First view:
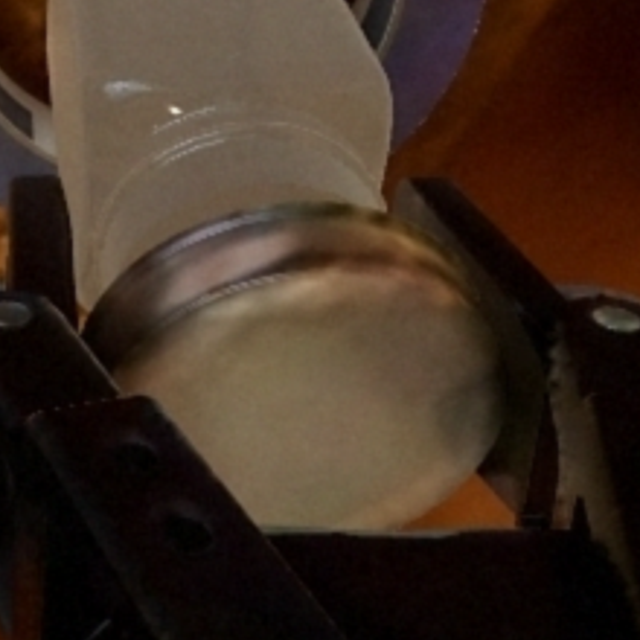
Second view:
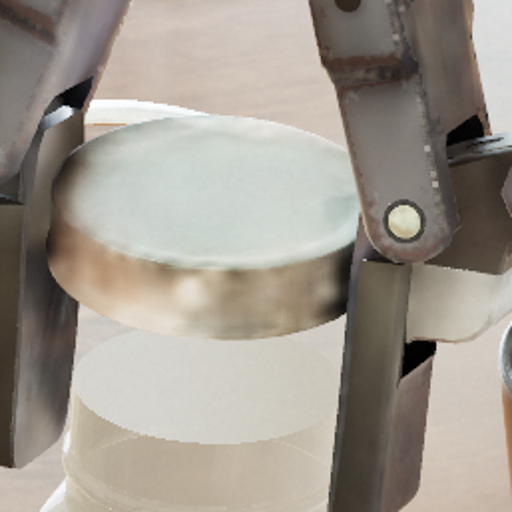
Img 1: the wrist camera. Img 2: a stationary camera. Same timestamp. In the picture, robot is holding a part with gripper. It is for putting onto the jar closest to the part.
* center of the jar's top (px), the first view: [254, 304]
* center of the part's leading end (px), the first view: [274, 357]
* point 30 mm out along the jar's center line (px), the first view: [308, 489]
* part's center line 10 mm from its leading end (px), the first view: [295, 425]
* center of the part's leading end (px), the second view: [215, 258]
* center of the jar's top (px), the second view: [208, 380]
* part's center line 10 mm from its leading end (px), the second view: [217, 193]
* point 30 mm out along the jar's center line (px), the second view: [213, 177]
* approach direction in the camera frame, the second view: [-0.06, 0.88, 0.48]
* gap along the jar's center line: 16 mm
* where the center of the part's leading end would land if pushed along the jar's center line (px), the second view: [212, 363]
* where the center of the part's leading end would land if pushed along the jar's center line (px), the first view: [248, 271]
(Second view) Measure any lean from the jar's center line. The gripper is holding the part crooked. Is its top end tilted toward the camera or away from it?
toward
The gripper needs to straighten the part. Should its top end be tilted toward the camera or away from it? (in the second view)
away
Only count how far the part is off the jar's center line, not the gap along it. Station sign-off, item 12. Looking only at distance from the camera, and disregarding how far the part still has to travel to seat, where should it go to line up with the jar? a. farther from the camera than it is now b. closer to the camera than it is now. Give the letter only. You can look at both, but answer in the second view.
b
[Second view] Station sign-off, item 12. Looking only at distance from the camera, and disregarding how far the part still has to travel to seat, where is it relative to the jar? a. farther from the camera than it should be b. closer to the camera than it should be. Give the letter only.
a
